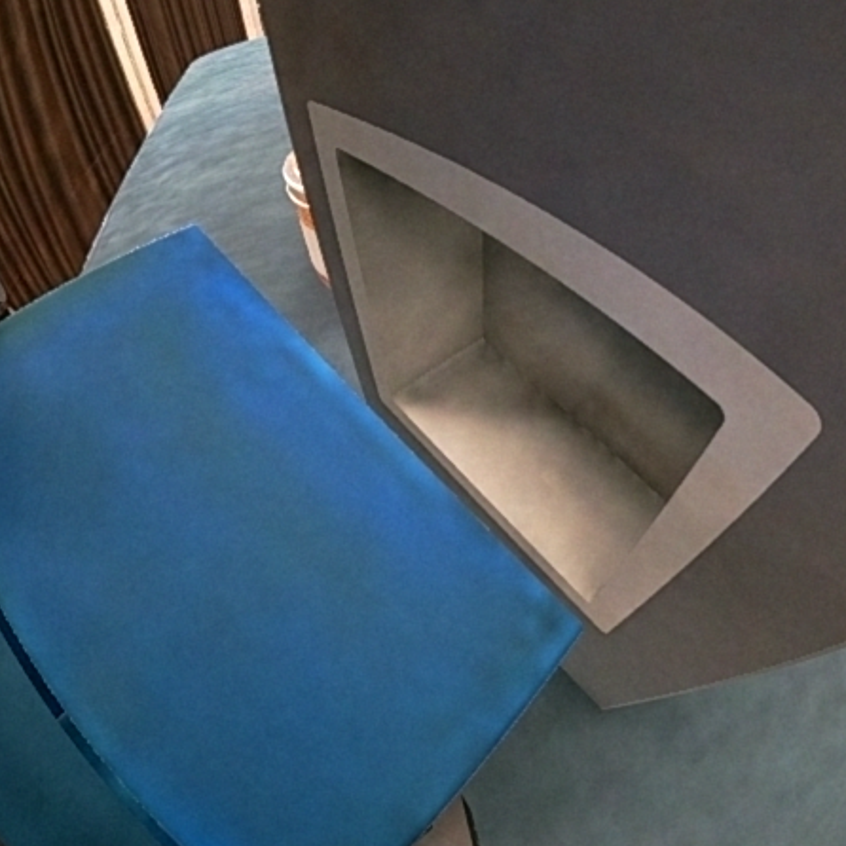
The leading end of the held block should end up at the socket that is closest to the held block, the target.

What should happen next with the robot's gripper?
Swing the held block's back end 18.2° away from the camera, pivoting on its leading end. Turn it 16.1° counterclockwise, as seen from its back end. Then slide it straight in.
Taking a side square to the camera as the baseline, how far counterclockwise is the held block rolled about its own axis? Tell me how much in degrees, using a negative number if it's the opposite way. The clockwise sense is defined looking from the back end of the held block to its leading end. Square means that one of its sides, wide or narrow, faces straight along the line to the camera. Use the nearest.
+13.0
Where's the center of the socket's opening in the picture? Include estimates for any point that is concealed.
(479, 400)
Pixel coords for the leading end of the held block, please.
(318, 514)
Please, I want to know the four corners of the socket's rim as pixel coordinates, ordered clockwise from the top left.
(333, 145), (730, 413), (589, 604), (391, 399)
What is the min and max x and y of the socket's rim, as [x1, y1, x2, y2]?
[333, 145, 730, 604]
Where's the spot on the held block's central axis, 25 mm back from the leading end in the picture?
(185, 624)
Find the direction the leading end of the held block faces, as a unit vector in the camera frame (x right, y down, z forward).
[0.60, -0.55, 0.58]
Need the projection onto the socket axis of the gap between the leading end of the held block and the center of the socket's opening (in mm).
31
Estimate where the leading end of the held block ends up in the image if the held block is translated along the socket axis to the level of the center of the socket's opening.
(479, 398)
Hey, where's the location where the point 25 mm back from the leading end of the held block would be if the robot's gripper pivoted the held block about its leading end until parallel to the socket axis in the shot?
(188, 613)
